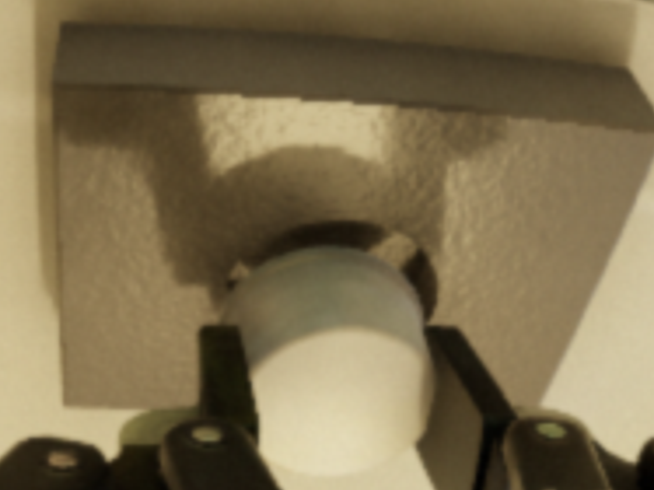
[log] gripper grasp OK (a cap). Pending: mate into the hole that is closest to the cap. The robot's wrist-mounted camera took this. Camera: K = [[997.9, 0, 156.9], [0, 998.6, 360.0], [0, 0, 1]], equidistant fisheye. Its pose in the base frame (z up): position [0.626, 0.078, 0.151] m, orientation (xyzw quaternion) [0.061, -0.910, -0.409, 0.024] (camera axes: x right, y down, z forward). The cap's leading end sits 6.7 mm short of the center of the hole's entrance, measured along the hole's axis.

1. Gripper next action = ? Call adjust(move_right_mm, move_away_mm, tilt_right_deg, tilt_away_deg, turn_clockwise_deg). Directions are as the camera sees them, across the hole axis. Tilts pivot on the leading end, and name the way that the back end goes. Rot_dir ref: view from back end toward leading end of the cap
adjust(2.8, -0.3, -3, 9, 0)
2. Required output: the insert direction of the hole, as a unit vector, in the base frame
[0.00, 0.00, -1.00]
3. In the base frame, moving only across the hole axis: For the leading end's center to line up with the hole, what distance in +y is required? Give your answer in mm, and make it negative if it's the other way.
-1.3
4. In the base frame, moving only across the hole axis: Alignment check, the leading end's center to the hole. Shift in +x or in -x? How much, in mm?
-x, 2.6 mm
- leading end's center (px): (320, 333)
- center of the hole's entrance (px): (331, 303)
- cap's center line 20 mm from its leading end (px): (335, 406)
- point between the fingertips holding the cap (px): (325, 374)
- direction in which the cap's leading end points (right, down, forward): [0.00, -0.63, 0.78]
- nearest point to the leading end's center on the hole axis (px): (335, 329)
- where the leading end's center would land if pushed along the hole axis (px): (316, 306)
